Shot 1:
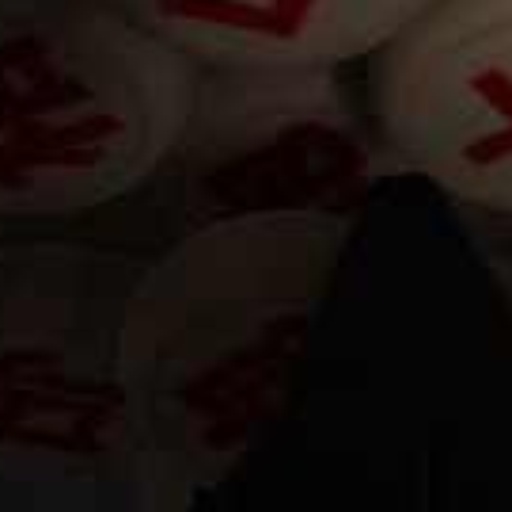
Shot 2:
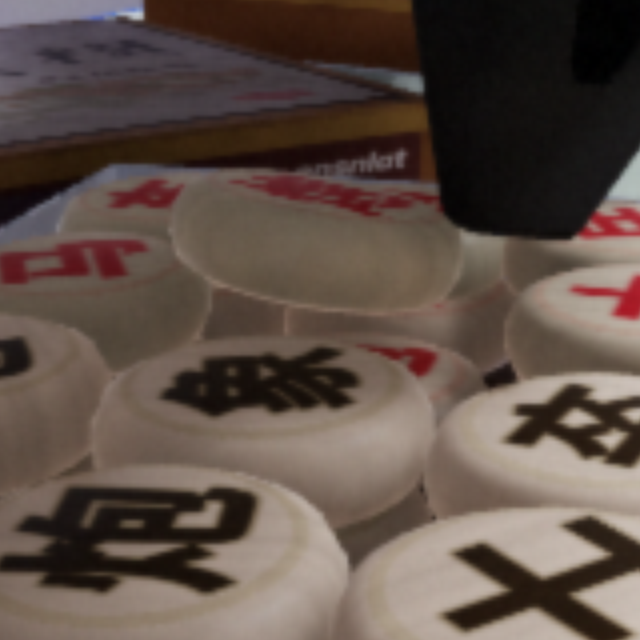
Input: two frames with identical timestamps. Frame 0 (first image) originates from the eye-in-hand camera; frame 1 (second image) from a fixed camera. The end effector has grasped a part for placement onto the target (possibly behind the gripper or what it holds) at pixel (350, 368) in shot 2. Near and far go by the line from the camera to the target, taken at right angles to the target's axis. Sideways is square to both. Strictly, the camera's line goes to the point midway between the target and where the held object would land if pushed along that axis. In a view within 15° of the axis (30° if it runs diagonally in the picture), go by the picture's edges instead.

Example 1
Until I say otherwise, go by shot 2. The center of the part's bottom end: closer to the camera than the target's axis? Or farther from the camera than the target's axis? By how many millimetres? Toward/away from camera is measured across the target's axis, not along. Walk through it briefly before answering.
Shot 2: leading end at x=309, y=282, target at x=350, y=368
Shot 1: leading end at x=292, y=317, target at x=301, y=192
Let g be the gap along the axis, d the offset away from shot 2's camera, and s the offset to the right in shot 2
s ≈ -3.7 mm
In shot 2 it looks 7.7 mm out along the axis: 0.94 g + 0.34 d = 7.7
In shot 1 it looks -0.2 mm across the axis (right is positive): -0.87 d + 0.5 s = -0.2
Solving: g = 8.9 mm, d = -1.9 mm
Final answer: closer, 1.9 mm

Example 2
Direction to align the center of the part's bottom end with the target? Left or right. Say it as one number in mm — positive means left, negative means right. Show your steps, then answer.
Leading end at x=309, y=282, target at x=350, y=368
Gap along the axis ≈ 8.8 mm
Pushed straight on, it lands at x=310, y=376
Its miss has a component of 40.0 px left
Scale that way ≈ 10.69 px/mm
Offset = 40.0 / 10.69 = 3.7 mm
Final answer: -3.7

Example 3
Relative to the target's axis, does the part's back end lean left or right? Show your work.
Leading end at x=309, y=282
10 mm back along its center line: x=329, y=172
If it were straight, that would be at x=310, y=172
The difference has a component of 18.4 px right
At about 11.17 px/mm, that's 18.4 / 11.17 = 1.6 mm
Its back end leans asin(1.6 / 10) = 9° that way, so its leading end points left
Final answer: right

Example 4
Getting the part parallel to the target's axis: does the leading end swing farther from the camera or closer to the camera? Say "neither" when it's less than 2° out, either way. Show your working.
If it were straight, the part would be seen about 73° from end-on
It's seen about 78° from end-on
Its back end leans 78 - 73 = 5° farther from the camera, so its leading end points closer to the camera
Final answer: farther
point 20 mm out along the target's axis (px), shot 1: x=289, y=425
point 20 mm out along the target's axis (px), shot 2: x=352, y=154
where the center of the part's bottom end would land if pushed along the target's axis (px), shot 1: x=297, y=222

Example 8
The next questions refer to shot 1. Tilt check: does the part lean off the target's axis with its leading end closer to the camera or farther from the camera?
farther

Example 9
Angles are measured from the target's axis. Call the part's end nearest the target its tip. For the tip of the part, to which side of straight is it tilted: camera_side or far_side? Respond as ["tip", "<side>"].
["tip", "far_side"]
